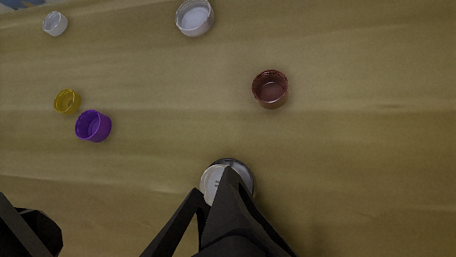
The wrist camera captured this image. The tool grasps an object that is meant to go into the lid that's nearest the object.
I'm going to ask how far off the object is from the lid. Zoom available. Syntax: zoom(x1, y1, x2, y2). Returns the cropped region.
zoom(170, 130, 280, 240)
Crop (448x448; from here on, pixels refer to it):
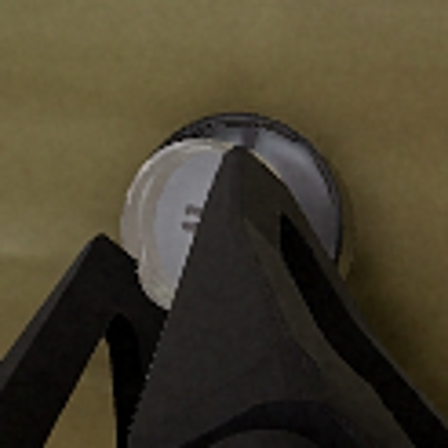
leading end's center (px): (222, 225)
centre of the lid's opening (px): (230, 225)
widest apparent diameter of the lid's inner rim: 223 px
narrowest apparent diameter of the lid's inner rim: 206 px
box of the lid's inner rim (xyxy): [130, 117, 337, 340]
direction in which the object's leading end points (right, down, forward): [0.45, 0.19, 0.87]
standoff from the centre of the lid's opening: 4.9 mm
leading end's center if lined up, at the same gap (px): (222, 224)

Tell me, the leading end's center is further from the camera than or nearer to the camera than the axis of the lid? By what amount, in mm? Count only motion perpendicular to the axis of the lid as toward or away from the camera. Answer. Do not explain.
0.0 mm

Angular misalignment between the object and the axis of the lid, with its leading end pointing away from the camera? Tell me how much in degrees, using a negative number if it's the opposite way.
-8.9

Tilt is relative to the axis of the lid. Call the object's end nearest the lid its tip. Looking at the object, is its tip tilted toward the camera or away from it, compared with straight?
toward
